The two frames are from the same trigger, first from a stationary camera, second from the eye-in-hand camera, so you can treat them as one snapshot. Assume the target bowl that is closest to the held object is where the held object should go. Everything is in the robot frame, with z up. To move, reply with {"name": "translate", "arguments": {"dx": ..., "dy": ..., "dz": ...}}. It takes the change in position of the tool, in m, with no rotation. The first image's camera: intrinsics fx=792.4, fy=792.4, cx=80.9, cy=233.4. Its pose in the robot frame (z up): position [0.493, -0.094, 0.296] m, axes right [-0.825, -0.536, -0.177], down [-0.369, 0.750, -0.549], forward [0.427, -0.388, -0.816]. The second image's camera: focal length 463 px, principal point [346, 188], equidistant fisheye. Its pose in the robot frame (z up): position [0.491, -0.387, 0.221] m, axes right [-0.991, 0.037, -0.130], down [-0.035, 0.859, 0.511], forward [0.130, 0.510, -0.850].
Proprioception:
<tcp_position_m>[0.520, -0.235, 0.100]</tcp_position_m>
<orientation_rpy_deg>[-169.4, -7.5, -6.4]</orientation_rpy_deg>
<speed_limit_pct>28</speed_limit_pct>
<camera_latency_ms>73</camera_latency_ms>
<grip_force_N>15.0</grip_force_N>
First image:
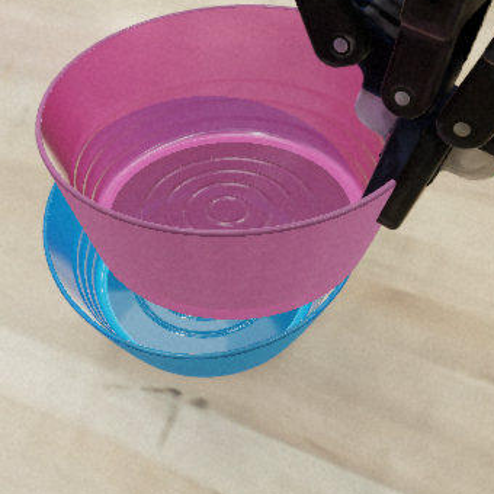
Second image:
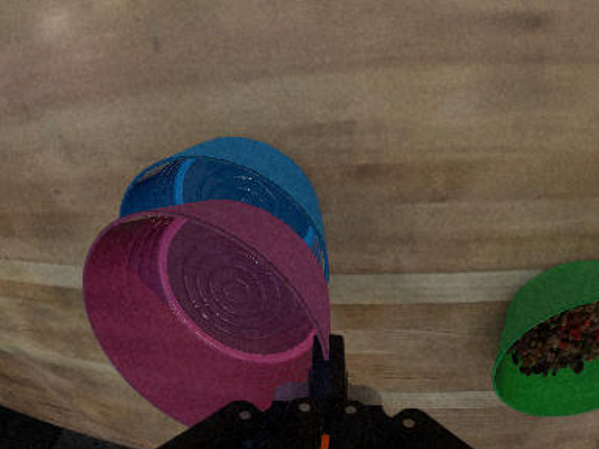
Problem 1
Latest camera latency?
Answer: 73 ms
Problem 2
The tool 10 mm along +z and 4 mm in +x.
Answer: {"name": "translate", "arguments": {"dx": 0.004, "dy": 0.000, "dz": 0.010}}
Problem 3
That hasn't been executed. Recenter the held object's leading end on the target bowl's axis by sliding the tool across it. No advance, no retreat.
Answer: {"name": "translate", "arguments": {"dx": 0.015, "dy": -0.006, "dz": 0.000}}
